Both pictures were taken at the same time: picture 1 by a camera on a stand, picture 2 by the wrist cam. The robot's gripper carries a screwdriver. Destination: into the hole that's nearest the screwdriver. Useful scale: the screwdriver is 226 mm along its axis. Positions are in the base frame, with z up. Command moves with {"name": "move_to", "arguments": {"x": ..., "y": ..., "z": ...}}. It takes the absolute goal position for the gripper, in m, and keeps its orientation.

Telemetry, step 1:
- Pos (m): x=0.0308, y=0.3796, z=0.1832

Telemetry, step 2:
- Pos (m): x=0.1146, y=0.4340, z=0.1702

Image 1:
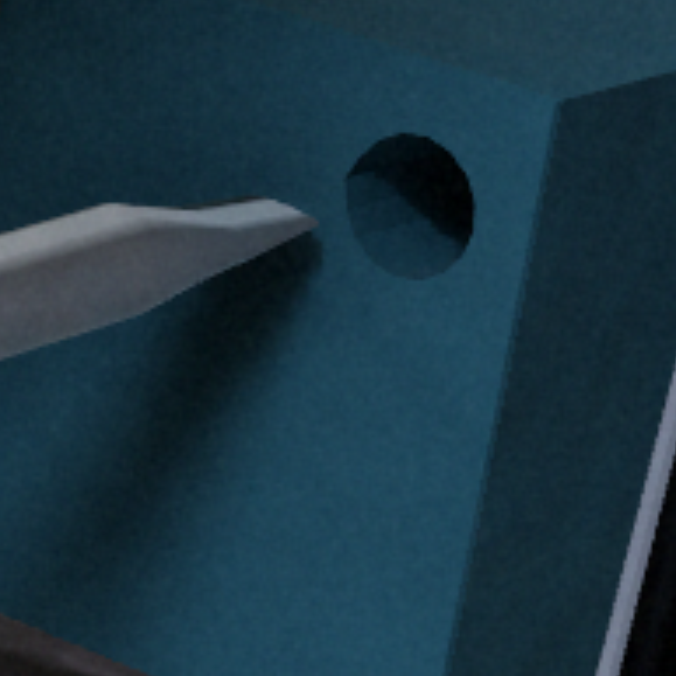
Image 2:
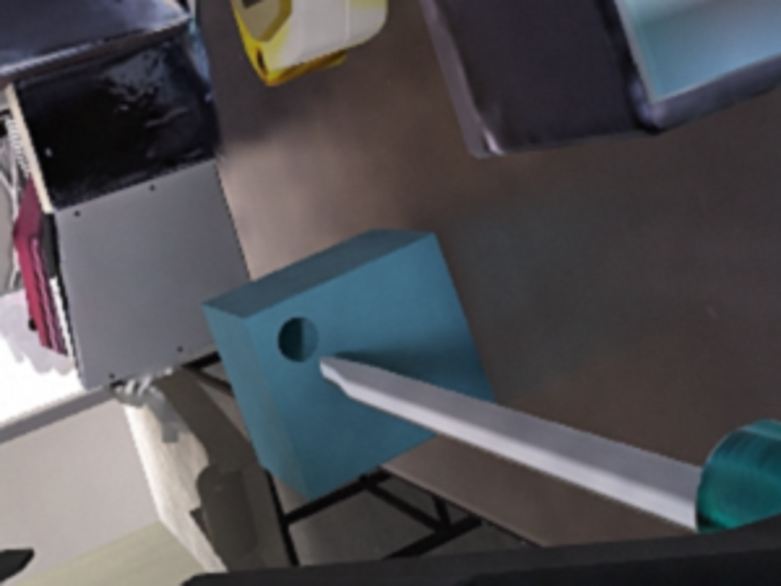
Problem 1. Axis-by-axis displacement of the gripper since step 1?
x=0.0838, y=0.0544, z=-0.0130
